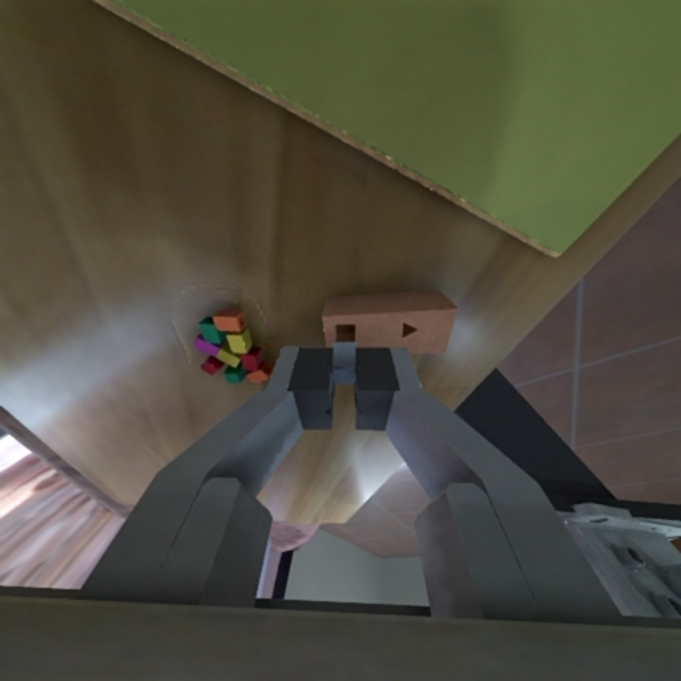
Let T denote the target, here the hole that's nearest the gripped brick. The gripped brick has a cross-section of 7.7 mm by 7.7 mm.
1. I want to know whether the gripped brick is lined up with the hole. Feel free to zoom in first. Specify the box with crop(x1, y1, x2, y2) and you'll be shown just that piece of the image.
crop(260, 280, 400, 420)
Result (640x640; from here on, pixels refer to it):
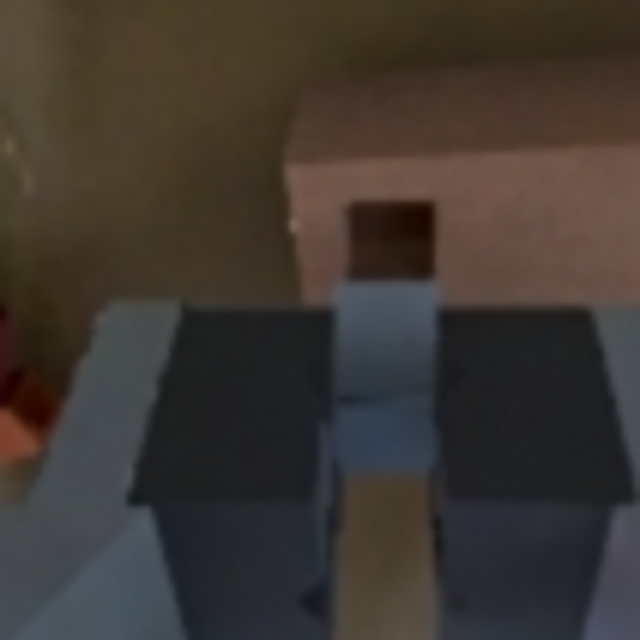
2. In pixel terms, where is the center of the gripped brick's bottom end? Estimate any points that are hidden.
(387, 321)
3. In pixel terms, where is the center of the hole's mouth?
(388, 242)
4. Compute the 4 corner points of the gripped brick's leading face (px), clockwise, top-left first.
(333, 281), (439, 281), (437, 358), (338, 358)
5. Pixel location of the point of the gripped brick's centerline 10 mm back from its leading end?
(385, 424)
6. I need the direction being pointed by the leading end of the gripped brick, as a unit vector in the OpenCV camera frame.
[0.03, -0.63, 0.77]
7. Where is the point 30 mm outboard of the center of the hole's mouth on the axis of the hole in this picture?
(383, 503)
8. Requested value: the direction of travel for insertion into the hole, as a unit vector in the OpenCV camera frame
[0.03, -0.57, 0.82]
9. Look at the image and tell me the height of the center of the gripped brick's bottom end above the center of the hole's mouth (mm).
14.8 mm
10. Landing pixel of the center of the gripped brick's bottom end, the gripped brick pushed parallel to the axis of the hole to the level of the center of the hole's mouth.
(389, 218)
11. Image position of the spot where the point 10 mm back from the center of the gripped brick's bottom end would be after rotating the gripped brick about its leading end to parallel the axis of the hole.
(385, 415)
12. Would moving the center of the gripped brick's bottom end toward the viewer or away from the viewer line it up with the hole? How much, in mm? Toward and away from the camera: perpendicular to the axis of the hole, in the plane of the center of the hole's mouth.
away, 2.5 mm
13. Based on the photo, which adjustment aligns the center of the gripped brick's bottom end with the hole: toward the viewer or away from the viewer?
away
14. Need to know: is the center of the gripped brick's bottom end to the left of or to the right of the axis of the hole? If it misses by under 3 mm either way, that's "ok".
ok
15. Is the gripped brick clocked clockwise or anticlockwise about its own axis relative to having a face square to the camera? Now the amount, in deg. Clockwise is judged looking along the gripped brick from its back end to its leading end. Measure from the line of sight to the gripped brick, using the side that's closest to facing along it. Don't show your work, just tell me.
anticlockwise, 2°
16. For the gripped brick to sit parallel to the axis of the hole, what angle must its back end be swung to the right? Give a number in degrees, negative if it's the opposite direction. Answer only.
0
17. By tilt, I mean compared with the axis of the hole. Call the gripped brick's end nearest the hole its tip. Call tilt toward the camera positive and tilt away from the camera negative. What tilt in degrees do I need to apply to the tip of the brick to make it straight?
-5°
